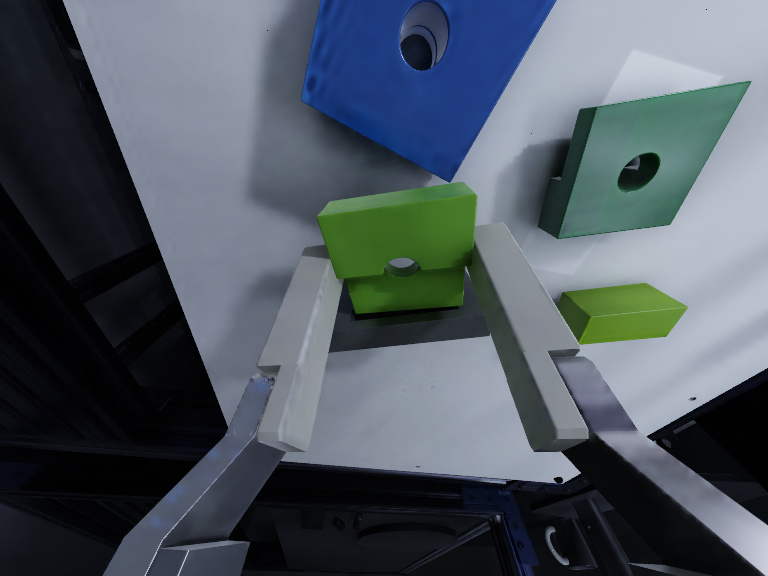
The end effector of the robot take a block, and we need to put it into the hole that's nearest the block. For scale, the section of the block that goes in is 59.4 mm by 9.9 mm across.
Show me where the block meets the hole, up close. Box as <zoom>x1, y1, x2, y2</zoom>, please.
<zoom>320, 150, 530, 360</zoom>
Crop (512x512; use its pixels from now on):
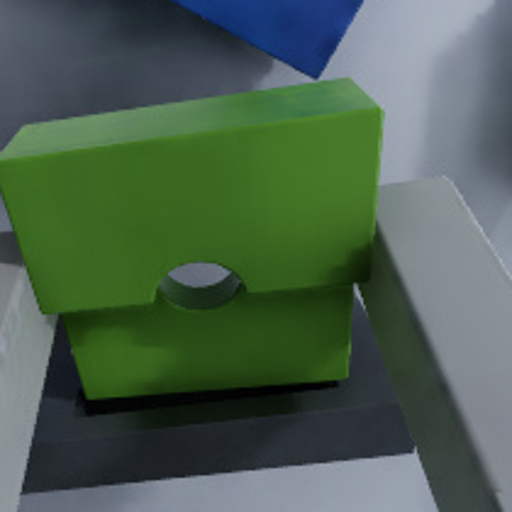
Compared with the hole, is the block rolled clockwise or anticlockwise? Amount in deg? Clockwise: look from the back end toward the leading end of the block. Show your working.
Across its leading end, its midline runs from (89,386) to (344,365)
Matched to the hole, that would run from (88,390) to (342,360)
So it's rolled about 3° clockwise
=> 3 degrees clockwise
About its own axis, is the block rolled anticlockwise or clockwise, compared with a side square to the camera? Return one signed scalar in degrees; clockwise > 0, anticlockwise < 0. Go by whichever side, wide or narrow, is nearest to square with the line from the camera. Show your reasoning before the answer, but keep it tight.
Across its leading end, its midline runs from (89,386) to (344,365)
Square to the camera, that would run from (88,390) to (342,361)
So it's rolled about 3° clockwise
=> 3
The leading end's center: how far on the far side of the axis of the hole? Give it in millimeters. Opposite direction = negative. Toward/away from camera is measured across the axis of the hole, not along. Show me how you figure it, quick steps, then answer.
Leading end at (212,376), hole at (201,388)
Gap along the axis ≈ 1.4 mm
Pushed straight in, it lands at (213,380)
Its miss has a component of 6.0 px further from the camera
Scale that way ≈ 2.72 px/mm
Offset = 6.0 / 2.72 = 2.2 mm
=> 2.2
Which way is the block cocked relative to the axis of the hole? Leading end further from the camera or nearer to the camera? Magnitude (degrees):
2 degrees further
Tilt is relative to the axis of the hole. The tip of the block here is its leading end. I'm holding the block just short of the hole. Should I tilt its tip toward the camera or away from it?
Toward the camera.
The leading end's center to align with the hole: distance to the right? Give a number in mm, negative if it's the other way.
-3.0
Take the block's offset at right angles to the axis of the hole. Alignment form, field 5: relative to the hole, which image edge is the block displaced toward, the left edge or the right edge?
Right edge
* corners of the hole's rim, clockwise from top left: (78,389), (327,359), (339,387), (72,418)
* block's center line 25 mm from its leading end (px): (201,284)
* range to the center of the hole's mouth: 13.0 cm
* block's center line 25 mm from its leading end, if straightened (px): (201,282)
